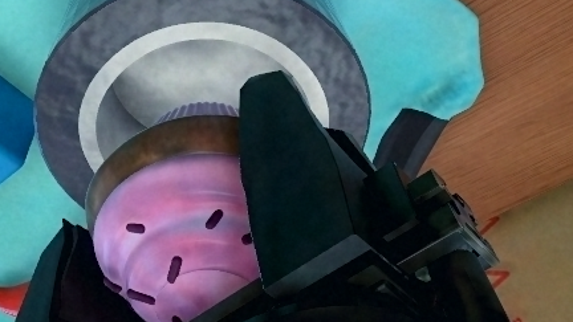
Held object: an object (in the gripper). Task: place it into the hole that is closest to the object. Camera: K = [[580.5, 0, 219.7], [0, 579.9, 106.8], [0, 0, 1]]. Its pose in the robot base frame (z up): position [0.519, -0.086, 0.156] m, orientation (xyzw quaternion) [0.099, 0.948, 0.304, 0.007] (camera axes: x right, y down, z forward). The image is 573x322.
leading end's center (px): [206, 150]
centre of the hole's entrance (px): [204, 134]
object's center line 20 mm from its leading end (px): [207, 206]
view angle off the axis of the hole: 38.0 degrees
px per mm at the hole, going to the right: 4.0
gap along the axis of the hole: 2.9 mm
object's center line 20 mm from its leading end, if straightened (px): [208, 208]
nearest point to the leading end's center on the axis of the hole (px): [204, 141]
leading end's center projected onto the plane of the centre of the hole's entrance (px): [205, 143]

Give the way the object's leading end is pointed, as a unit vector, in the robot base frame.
[-0.01, 0.03, -1.00]

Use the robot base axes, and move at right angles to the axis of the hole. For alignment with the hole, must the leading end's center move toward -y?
yes

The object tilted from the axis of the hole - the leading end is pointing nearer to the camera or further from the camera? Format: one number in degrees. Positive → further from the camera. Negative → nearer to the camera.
1.4

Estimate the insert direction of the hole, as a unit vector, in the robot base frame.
[0.00, 0.00, -1.00]

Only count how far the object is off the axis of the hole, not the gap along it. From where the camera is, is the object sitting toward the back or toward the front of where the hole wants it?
back
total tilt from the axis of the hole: 1.7 degrees
